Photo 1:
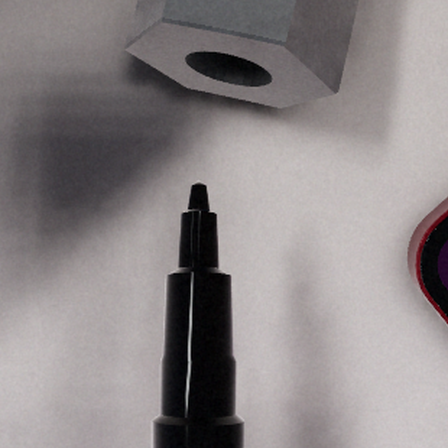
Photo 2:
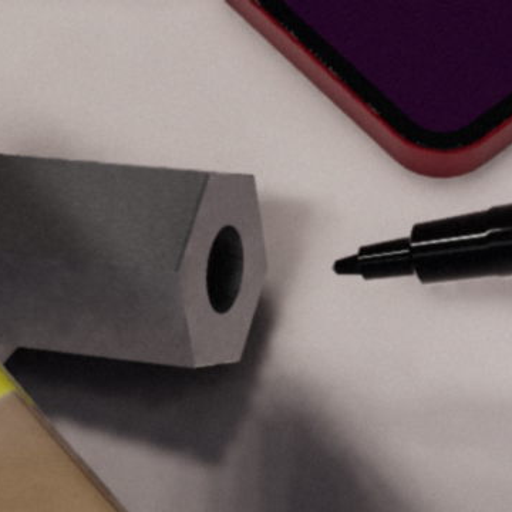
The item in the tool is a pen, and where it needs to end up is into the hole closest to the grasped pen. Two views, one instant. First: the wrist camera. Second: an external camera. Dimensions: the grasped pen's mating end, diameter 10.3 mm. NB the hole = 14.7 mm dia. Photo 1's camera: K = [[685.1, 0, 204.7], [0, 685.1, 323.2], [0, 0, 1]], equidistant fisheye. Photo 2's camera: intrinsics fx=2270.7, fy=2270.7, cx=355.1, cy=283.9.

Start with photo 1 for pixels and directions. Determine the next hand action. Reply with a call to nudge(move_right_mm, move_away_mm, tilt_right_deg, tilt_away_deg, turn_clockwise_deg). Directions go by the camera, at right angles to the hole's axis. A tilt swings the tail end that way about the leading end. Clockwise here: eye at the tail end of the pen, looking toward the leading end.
nudge(0.1, 3.6, -14, 5, 0)
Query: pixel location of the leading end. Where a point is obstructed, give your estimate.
(199, 179)
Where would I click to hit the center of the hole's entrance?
(228, 69)
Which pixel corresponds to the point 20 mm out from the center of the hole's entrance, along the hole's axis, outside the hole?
(198, 184)
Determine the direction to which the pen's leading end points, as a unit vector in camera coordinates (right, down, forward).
[0.00, -1.00, 0.03]
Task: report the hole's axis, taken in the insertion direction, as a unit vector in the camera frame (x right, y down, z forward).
[0.24, -0.97, -0.04]
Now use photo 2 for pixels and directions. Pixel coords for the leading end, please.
(331, 268)
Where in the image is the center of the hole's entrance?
(225, 269)
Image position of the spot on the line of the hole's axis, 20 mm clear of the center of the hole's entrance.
(337, 281)
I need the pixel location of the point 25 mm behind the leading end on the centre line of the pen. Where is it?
(480, 245)
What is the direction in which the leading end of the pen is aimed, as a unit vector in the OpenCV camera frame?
[-0.95, 0.15, 0.28]
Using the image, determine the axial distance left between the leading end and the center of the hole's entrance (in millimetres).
20 mm
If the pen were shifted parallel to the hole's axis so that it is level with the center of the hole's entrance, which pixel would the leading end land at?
(219, 257)
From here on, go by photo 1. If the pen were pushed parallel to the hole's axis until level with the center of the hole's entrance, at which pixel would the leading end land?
(229, 62)
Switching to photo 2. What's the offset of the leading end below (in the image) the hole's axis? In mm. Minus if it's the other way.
-2
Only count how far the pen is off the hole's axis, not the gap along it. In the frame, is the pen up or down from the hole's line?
It's up from the line in the frame.
